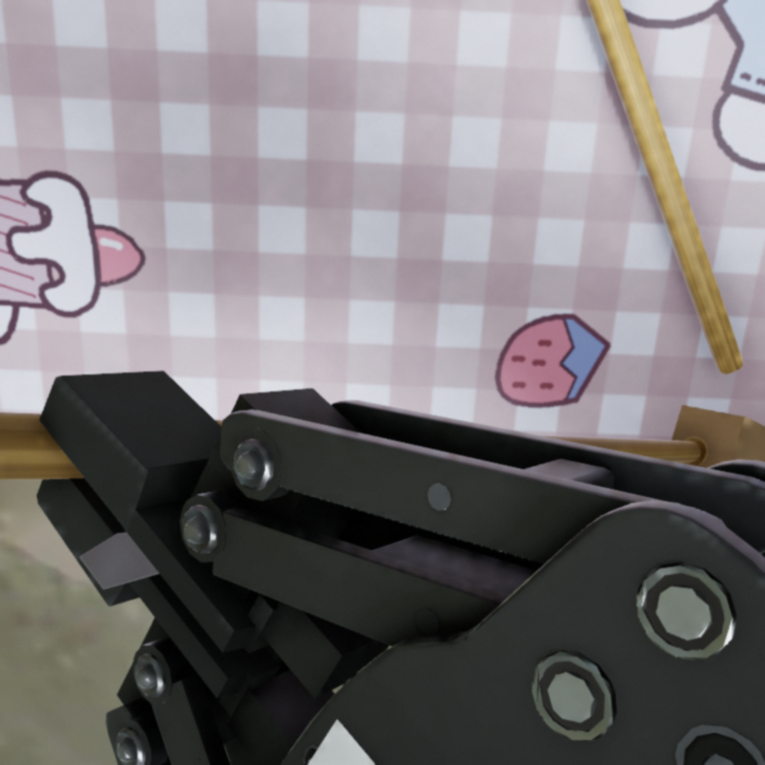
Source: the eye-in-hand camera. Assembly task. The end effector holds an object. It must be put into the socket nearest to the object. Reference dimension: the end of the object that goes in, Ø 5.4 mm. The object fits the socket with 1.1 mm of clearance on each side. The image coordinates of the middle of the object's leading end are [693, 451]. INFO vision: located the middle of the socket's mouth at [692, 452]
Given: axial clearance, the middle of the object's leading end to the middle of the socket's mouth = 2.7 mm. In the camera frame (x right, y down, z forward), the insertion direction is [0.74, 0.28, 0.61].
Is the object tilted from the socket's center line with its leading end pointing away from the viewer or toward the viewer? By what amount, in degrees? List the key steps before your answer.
Leading end at [693, 451]
20 mm back along its center line: [653, 451]
If it were straight, that would be at [649, 432]
The difference has a component of 9.9 px toward the viewer
At about 3.64 px/mm, that's 9.9 / 3.64 = 2.7 mm
Its back end leans asin(2.7 / 20) = 8° that way, so its leading end points away from the viewer
Answer: Away, 8°
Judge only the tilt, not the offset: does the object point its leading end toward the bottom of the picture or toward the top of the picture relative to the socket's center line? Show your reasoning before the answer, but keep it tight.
Leading end at [693, 451]
20 mm back along its center line: [653, 451]
If it were straight, that would be at [649, 432]
The difference has a component of 16.0 px toward the bottom of the picture
At about 4.23 px/mm, that's 16.0 / 4.23 = 3.8 mm
Its back end leans asin(3.8 / 20) = 11° that way, so its leading end points toward the top of the picture
Answer: Up
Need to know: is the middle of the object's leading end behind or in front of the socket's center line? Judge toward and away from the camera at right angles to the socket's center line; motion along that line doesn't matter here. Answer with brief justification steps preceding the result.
Leading end at [693, 451], socket at [692, 452]
Gap along the axis ≈ 2.7 mm
Pushed straight in, it lands at [698, 454]
Its miss has a component of 6.4 px toward the viewer
Scale that way ≈ 3.54 px/mm
Offset = 6.4 / 3.54 = 1.8 mm
Answer: In front
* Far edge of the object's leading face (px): [684, 447]
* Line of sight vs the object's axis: 26°
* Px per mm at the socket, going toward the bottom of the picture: 3.9
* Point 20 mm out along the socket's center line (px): [649, 433]
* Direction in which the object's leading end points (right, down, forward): [0.72, 0.06, 0.69]
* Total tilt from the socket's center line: 13°
